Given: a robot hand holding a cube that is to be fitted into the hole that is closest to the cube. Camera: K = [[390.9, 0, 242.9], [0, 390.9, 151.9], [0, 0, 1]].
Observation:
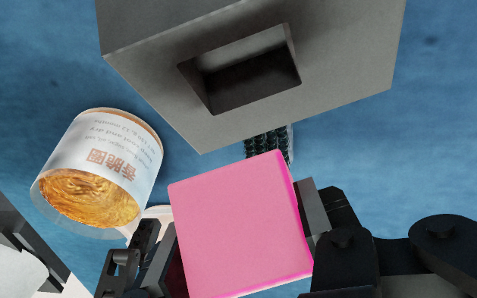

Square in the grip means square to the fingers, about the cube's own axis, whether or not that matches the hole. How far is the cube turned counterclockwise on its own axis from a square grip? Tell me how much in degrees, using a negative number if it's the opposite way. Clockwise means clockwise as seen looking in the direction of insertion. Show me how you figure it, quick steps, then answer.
Across its leading end, its midline runs from (186, 195) to (286, 163)
Square in the fingers, that would run from (186, 196) to (286, 163)
So it's rolled about 1° clockwise
Final answer: -1
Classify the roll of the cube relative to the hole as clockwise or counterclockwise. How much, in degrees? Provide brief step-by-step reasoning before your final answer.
Across its leading end, its midline runs from (186, 195) to (286, 163)
Matched to the hole, that would run from (186, 196) to (286, 163)
So it's rolled about 1° clockwise
Final answer: Clockwise, 1°
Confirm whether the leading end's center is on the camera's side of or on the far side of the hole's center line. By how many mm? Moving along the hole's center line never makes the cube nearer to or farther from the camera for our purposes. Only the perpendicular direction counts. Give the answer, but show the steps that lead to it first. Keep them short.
Leading end at (235, 179), hole at (245, 75)
Gap along the axis ≈ 39.1 mm
Pushed straight in, it lands at (211, 86)
Its miss has a component of 0.9 px away from the camera
Scale that way ≈ 1.55 px/mm
Offset = 0.9 / 1.55 = 0.6 mm
Final answer: Far side, 0.6 mm
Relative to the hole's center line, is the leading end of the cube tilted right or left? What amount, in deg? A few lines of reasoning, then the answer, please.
Leading end at (235, 179)
30 mm back along its center line: (259, 269)
If it were straight, that would be at (258, 268)
The difference has a component of 0.8 px right
At about 3.25 px/mm, that's 0.8 / 3.25 = 0.2 mm
Its rear end leans asin(0.2 / 30) = 0° that way
Final answer: 0°
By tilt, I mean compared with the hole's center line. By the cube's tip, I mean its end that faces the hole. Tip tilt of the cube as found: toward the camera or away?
As found, the tip is tilted 4° toward the camera.
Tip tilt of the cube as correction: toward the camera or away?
As correction, the tip should be tilted 4° away from the camera.
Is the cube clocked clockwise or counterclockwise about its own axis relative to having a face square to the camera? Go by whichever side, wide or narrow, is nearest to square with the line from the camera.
Counterclockwise
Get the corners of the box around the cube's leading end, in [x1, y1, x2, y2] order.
[165, 146, 291, 204]
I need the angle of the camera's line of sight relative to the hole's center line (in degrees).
55°
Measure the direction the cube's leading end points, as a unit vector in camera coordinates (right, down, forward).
[-0.26, -0.90, 0.34]
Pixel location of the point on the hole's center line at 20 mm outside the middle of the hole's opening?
(258, 120)
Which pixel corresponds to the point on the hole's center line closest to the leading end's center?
(273, 168)
